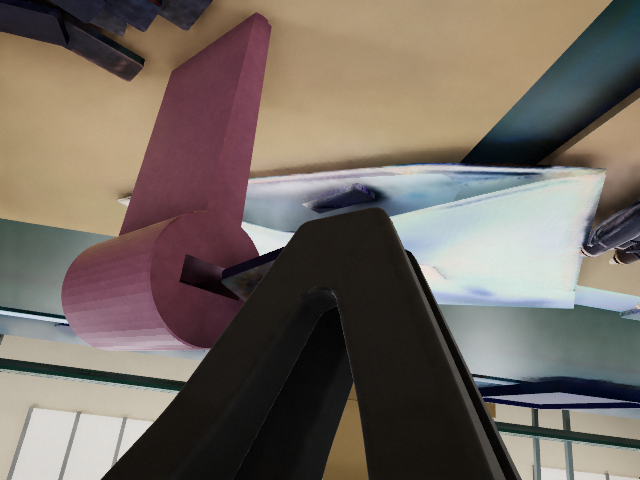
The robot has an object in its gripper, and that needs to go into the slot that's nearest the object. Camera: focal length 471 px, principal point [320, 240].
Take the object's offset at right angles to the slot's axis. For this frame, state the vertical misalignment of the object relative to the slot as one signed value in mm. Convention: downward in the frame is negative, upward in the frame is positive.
-2.7 mm
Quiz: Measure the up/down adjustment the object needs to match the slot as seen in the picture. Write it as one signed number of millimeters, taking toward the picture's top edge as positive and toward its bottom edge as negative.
+2.7 mm
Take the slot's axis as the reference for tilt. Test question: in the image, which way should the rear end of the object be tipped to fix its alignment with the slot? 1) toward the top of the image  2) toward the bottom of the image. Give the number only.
2
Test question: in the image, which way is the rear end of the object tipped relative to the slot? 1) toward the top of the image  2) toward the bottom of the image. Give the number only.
1
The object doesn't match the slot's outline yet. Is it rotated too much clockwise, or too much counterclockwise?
It's rotated too much clockwise.
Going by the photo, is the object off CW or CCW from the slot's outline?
It's off 11° CW.
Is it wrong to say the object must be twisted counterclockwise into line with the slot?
No
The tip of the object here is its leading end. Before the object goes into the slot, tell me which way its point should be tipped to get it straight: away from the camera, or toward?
Away
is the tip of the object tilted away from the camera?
no
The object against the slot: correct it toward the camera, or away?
toward the camera
